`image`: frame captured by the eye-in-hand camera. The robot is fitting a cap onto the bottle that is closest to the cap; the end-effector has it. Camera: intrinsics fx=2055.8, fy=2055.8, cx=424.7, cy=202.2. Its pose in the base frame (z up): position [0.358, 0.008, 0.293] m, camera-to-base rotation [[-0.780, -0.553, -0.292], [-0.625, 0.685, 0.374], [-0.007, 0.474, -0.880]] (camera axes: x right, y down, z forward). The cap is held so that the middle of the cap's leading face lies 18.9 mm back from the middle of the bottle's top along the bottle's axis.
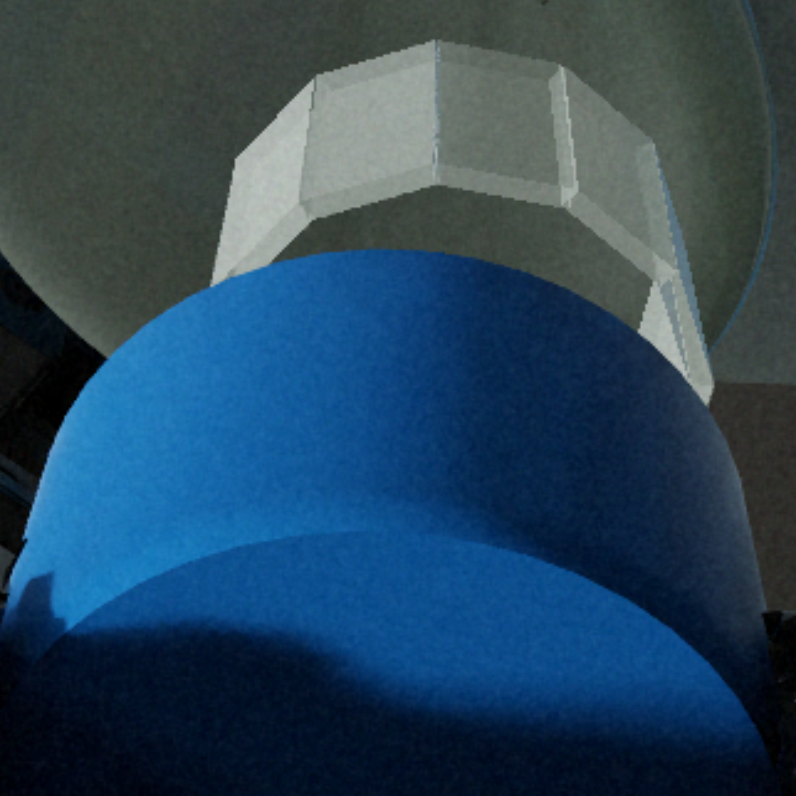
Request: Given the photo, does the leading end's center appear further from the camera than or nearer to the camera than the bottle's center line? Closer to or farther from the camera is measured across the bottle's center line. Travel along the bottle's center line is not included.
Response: Nearer
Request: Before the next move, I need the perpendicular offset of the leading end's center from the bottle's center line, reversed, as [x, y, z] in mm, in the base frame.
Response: [-3.8, -0.3, 0.0]
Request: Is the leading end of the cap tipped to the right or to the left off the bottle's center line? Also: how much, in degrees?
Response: 0°
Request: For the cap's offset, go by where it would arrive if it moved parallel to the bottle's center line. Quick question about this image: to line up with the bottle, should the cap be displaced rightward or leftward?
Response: It should be displaced rightward.
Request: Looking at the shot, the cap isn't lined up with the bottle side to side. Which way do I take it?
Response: Right
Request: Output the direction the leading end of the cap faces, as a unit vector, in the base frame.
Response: [-0.01, 0.00, -1.00]
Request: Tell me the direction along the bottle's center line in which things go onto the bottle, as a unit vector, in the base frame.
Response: [0.00, 0.00, -1.00]
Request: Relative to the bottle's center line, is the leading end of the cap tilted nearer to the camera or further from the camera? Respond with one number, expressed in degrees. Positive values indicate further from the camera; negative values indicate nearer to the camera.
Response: 0
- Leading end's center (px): (392,560)
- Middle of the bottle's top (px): (450,397)
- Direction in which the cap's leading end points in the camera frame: [0.02, -0.47, 0.88]
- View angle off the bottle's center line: 34°
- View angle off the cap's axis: 38°
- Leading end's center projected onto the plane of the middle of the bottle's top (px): (398,367)
